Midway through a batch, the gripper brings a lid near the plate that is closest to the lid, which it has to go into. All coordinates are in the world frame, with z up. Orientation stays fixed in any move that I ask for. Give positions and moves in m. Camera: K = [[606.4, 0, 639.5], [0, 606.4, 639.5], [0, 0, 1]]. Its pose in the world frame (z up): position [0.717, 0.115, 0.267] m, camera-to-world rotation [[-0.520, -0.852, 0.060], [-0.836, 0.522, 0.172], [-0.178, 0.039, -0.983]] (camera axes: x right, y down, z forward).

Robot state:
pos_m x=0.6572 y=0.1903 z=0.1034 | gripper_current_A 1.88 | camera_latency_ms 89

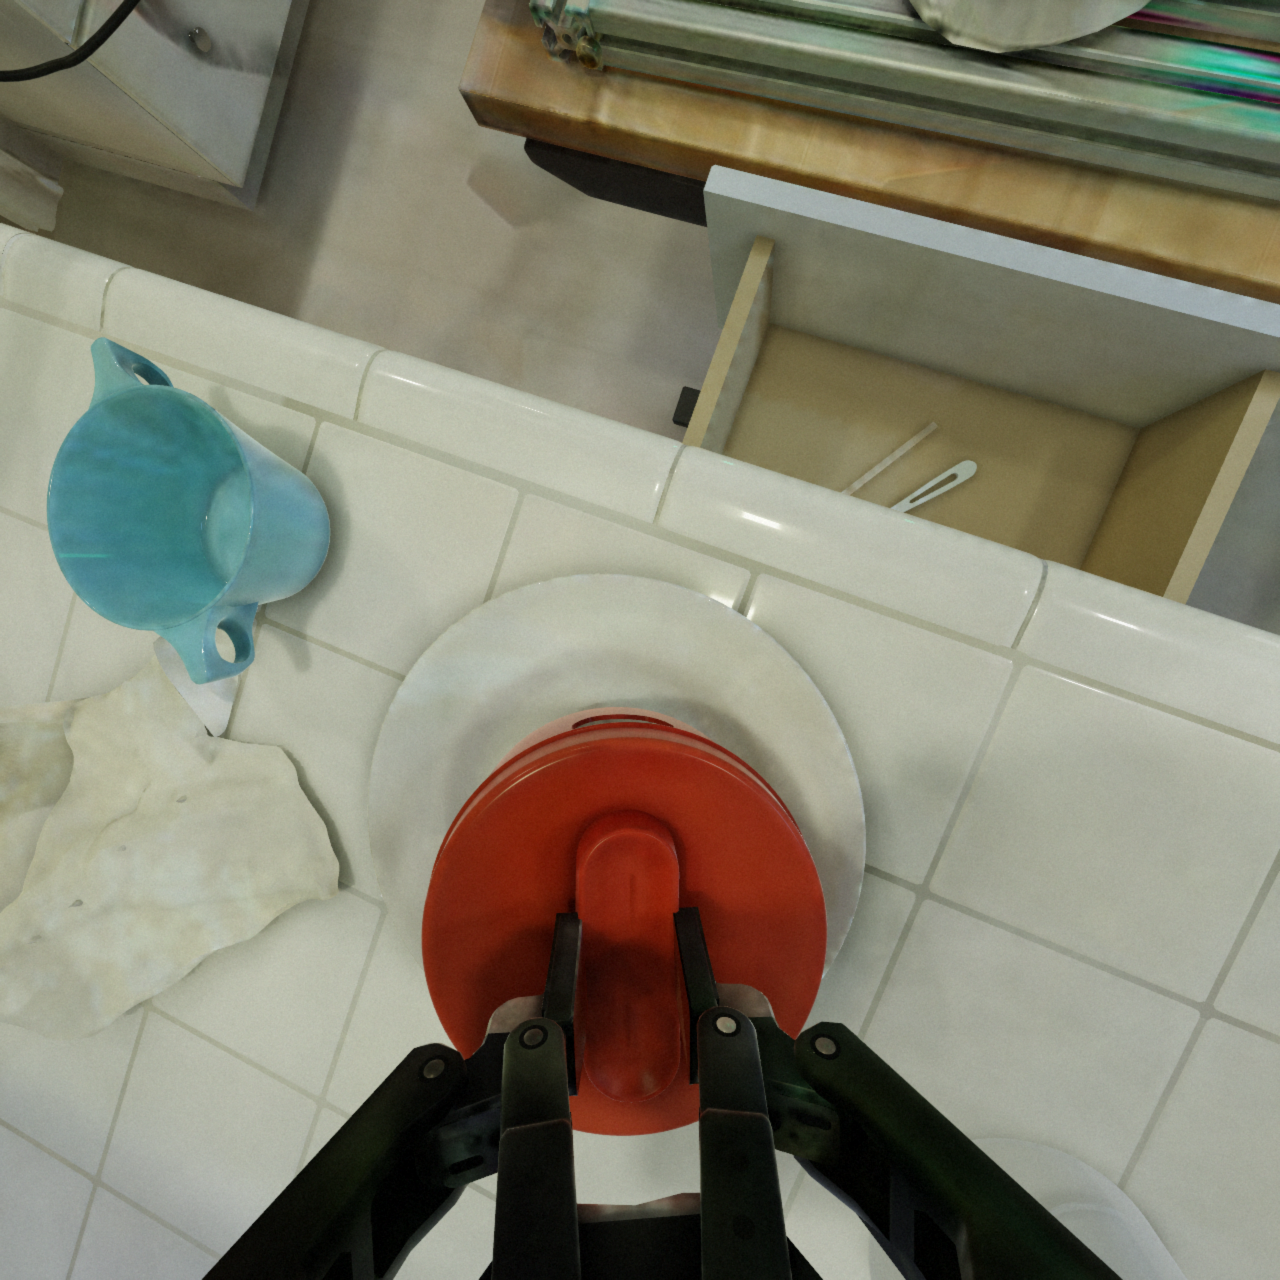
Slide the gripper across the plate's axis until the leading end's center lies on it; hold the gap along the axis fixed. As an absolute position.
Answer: x=0.6682 y=0.1949 z=0.1034
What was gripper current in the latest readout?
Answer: 1.88 A
